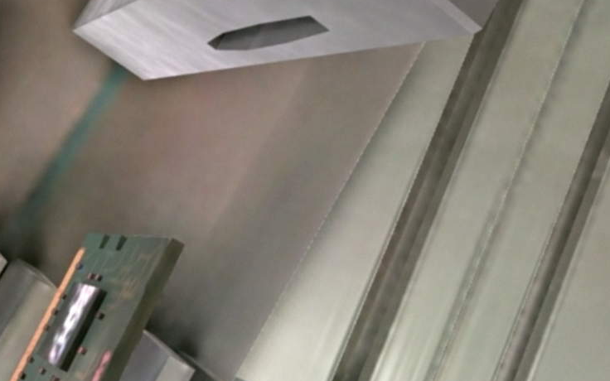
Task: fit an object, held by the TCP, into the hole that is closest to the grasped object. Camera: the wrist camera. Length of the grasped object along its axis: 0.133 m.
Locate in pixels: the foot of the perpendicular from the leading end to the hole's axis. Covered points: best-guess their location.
(134, 239)

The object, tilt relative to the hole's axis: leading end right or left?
left

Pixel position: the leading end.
(129, 237)

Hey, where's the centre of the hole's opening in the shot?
(257, 36)

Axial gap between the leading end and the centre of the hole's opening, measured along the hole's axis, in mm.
27.6 mm

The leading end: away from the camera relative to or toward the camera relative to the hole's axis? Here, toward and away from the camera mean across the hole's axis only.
away

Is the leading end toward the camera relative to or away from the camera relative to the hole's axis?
away

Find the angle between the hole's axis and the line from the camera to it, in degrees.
73.1°

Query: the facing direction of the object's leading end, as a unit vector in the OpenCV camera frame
[0.43, -0.86, 0.28]

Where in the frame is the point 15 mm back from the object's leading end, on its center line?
(68, 357)

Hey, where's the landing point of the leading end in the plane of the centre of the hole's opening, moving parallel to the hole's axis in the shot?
(248, 42)

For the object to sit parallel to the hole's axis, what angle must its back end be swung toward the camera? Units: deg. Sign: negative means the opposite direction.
-6.3
